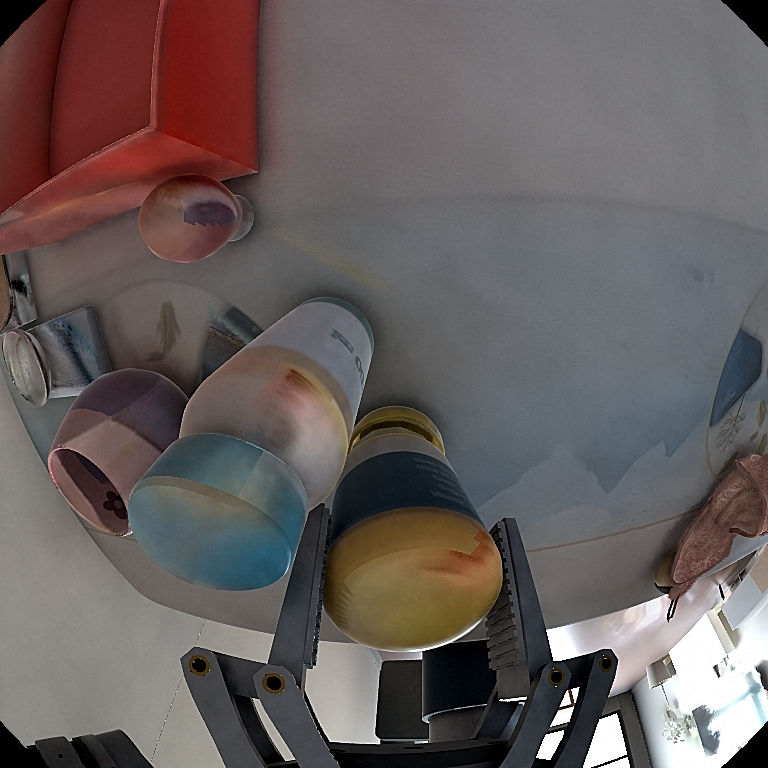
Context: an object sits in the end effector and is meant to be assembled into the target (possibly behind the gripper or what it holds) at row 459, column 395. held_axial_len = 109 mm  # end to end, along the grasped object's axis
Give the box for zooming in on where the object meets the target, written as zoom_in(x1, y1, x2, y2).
zoom_in(220, 380, 600, 760)
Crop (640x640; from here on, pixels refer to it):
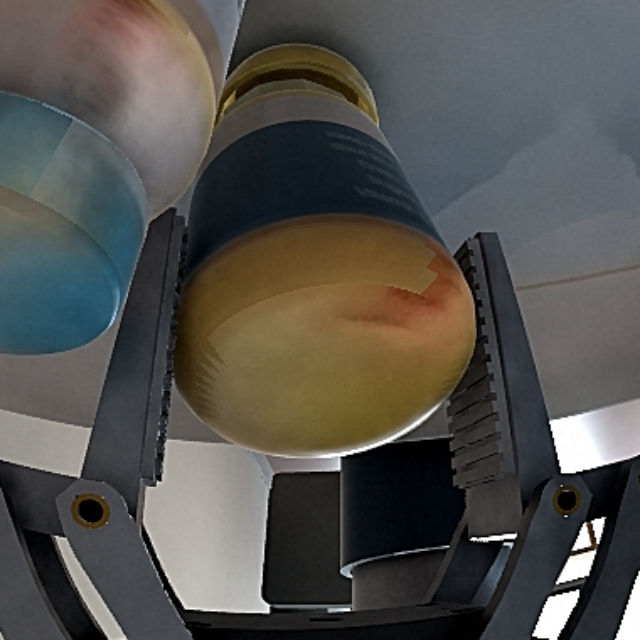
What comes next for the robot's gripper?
Swing the object's tail end 6° to the left and 13° further from the camera, pivoting on its leading end. Move the object 2 mm to the right and 2 mm further from the camera. Then slide it straight in.
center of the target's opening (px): (294, 134)
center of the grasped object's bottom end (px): (289, 151)
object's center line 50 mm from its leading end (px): (303, 231)
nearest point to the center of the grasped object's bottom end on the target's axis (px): (293, 156)
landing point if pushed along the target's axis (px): (290, 129)
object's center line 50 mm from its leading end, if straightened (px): (282, 260)
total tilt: 14°
